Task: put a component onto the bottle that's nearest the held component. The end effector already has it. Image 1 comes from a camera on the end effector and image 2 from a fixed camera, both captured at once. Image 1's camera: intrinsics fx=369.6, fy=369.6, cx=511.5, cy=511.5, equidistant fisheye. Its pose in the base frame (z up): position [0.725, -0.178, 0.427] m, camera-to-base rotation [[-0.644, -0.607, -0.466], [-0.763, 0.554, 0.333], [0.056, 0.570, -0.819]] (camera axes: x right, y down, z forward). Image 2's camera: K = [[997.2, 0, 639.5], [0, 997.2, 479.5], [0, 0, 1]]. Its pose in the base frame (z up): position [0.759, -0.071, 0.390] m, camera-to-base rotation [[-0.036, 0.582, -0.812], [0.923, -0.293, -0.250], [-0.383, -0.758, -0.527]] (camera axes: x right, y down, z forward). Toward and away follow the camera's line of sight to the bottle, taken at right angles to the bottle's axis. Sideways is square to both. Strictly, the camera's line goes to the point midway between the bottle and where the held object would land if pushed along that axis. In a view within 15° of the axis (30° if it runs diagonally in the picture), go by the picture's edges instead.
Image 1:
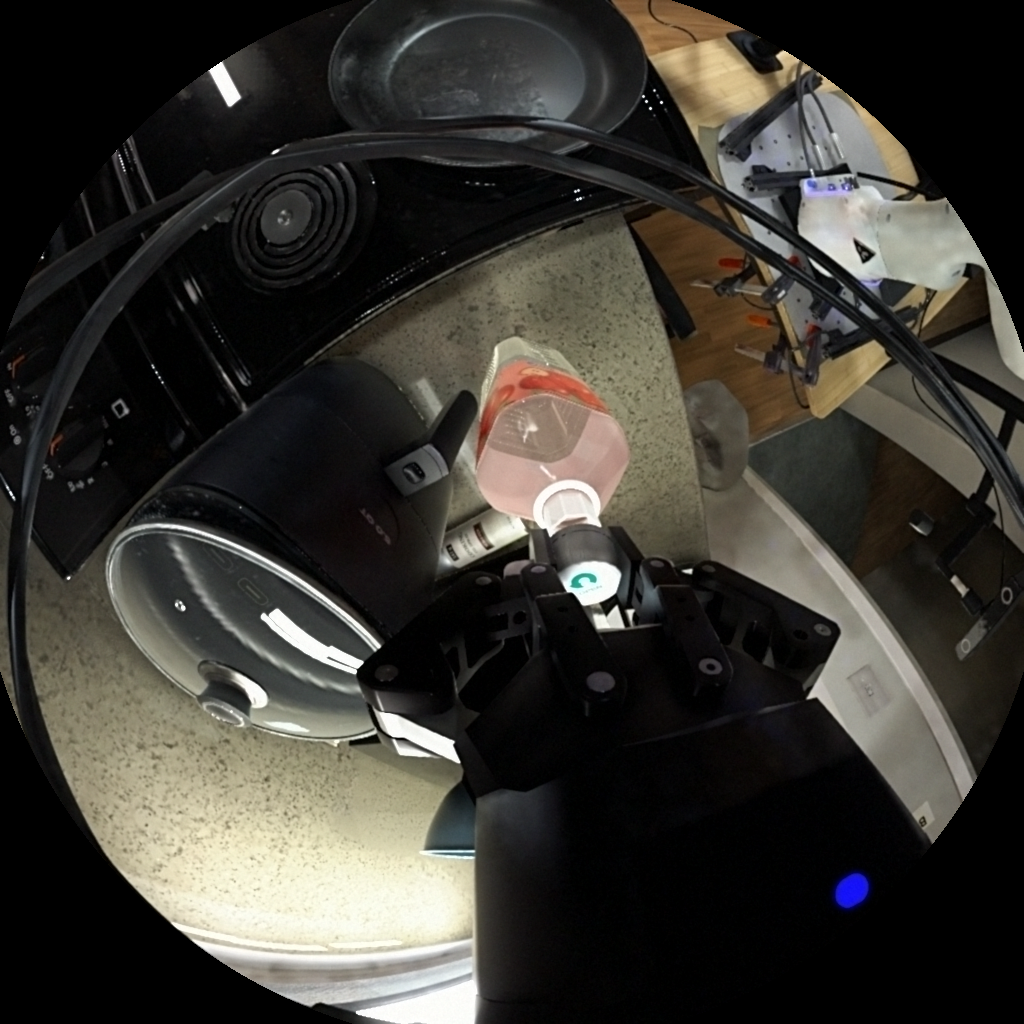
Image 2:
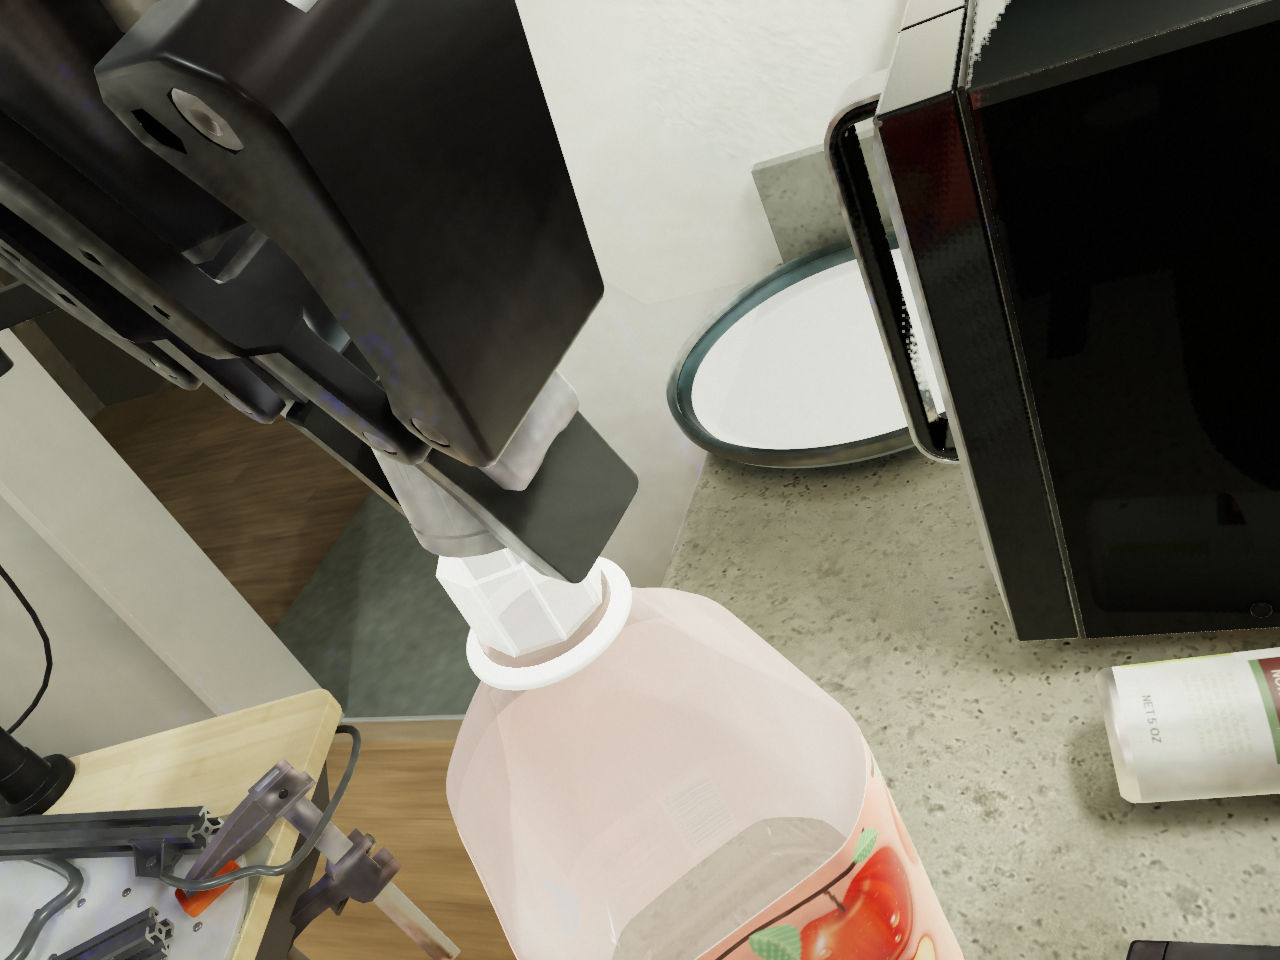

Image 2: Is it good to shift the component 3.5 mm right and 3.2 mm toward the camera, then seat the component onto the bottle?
No. That move goes the wrong way. Tilt the component's tail end 6 deg left, pivoting on its leading end. Shift the component 3.5 mm left and 3.2 mm toward the camera. Then slide it straight on.

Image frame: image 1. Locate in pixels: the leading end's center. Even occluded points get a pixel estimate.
(578, 549)

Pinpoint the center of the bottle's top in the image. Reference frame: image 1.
(574, 536)

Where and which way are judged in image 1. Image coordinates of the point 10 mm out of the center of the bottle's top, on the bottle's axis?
(579, 550)

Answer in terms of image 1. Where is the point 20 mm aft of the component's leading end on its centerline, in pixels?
(585, 584)

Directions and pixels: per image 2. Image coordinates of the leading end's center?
(501, 500)

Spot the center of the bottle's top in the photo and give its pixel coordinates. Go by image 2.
(499, 535)

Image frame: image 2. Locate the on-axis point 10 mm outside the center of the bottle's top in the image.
(471, 491)

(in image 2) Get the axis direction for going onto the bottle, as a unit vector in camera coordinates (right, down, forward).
[0.38, 0.76, 0.53]

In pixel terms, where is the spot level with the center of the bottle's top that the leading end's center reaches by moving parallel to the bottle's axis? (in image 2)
(511, 516)

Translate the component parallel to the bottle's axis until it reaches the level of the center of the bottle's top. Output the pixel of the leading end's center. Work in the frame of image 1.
(577, 543)
